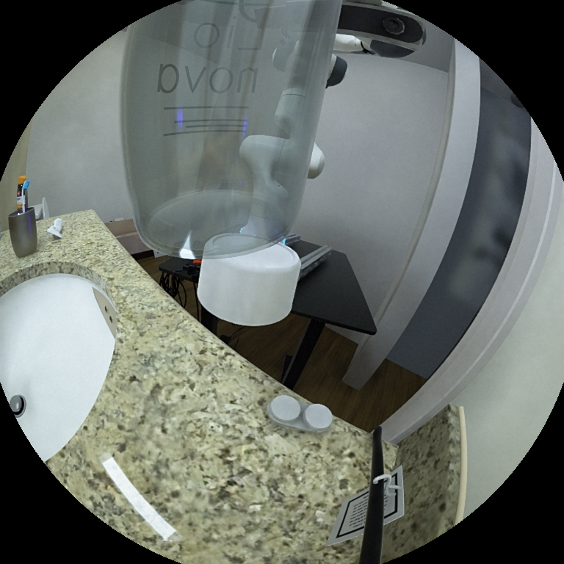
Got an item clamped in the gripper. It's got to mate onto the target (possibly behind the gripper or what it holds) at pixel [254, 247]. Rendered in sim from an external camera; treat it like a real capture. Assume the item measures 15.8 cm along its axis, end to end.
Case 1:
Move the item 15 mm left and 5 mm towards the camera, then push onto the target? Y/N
No. That move goes the wrong way. Tilt the item's tail end 8° right and 13° away from the camera, pivoting on its lower end. Shift the item 15 mm right and 5 mm towards the camera. Then push it straight on.
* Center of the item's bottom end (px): (216, 216)
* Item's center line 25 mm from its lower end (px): (217, 144)
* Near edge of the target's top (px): (257, 267)
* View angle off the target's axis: 71°
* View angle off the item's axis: 66°
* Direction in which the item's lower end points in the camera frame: [-0.14, 0.74, 0.66]
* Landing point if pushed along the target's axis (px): (213, 236)
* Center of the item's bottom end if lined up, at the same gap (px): (259, 226)
